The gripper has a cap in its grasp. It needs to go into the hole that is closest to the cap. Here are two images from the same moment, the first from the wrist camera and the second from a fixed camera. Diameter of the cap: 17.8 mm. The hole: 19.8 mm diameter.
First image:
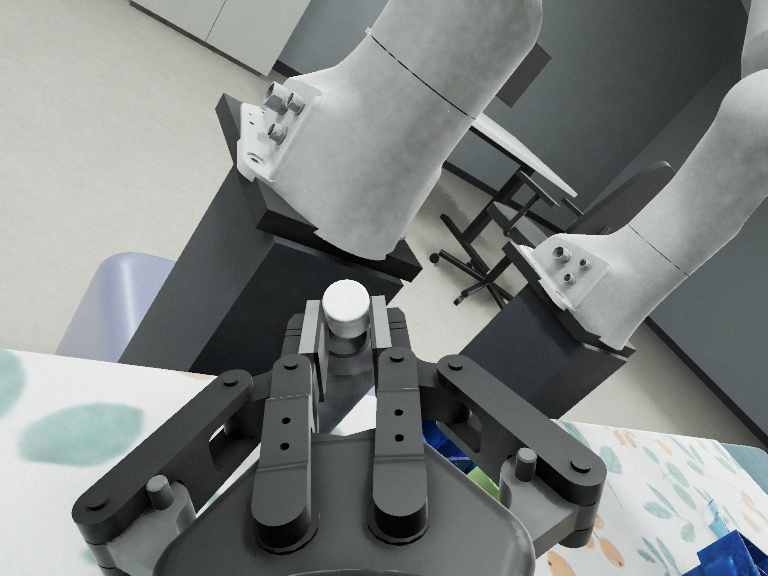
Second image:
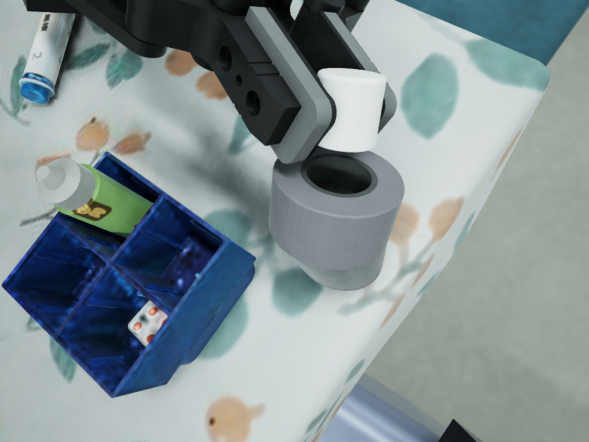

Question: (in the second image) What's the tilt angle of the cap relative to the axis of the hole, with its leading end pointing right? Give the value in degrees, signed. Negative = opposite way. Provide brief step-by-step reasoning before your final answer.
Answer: Leading end at (342, 142)
10 mm back along its center line: (347, 105)
If it were straight, that would be at (349, 108)
The difference has a component of 2.7 px left
At about 3.8 px/mm, that's 2.7 / 3.8 = 0.7 mm
Its tail end leans asin(0.7 / 10) = 4° that way, so its leading end points right
Answer: 4
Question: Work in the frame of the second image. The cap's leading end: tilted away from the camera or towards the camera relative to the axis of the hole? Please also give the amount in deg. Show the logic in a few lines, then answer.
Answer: Leading end at (342, 142)
10 mm back along its center line: (347, 105)
If it were straight, that would be at (349, 108)
The difference has a component of 3.1 px away from the camera
At about 1.55 px/mm, that's 3.1 / 1.55 = 2.0 mm
Its tail end leans asin(2.0 / 10) = 12° that way, so its leading end points towards the camera
Answer: towards, 12°
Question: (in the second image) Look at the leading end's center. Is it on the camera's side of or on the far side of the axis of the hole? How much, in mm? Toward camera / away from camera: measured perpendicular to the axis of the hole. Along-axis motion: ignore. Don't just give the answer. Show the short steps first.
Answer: The second image: leading end at (342, 142), hole at (339, 174)
The first image: leading end at (348, 318), hole at (343, 334)
Let g be the gap along the axis, d the offset away from the second image's camera, and s the offset to the right in the second image
s ≈ -0.8 mm
In the second image it looks 8.8 mm out along the axis: 0.85 g + 0.53 d = 8.8
In the first image it looks 6.5 mm out along the axis: 0.52 g - 0.61 d + 0.6 s = 6.5
Solving: g = 11.4 mm, d = -1.7 mm
Answer: camera's side, 1.7 mm
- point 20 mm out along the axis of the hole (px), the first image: (345, 307)
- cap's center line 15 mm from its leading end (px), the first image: (346, 303)
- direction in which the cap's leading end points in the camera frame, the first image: [0.00, 0.44, 0.90]
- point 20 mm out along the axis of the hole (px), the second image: (352, 111)
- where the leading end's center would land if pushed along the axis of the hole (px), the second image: (335, 176)
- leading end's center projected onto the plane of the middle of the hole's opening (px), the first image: (347, 333)
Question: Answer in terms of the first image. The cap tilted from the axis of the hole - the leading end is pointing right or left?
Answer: right
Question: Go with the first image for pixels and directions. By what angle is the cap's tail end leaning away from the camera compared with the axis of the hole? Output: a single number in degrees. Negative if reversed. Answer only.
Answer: -11
